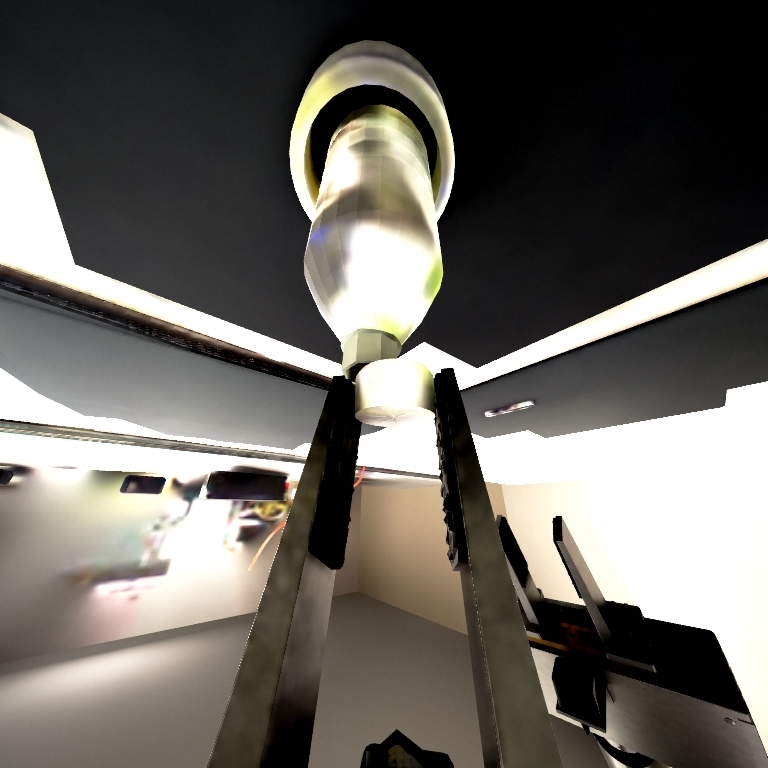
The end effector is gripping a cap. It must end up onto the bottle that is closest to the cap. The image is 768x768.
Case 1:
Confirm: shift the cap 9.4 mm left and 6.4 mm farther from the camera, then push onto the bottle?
Not yet. Tilt the cap's back end 3.4 degrees closer to the camera, pivoting on its leading end. Then make that move, and push it straight on.
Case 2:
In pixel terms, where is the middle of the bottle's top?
(370, 375)
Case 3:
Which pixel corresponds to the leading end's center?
(394, 375)
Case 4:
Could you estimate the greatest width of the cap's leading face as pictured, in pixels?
75
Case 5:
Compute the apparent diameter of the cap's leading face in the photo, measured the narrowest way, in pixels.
32
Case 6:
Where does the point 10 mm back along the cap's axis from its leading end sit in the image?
(394, 400)
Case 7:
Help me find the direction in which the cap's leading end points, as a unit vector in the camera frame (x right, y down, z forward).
[0.01, -0.92, 0.40]
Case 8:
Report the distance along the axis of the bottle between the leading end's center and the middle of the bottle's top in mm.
3.4 mm
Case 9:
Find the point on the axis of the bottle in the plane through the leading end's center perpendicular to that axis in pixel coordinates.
(370, 382)
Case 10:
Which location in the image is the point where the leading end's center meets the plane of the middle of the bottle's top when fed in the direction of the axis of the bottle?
(394, 367)
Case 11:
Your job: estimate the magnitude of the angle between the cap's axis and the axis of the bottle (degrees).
3.5
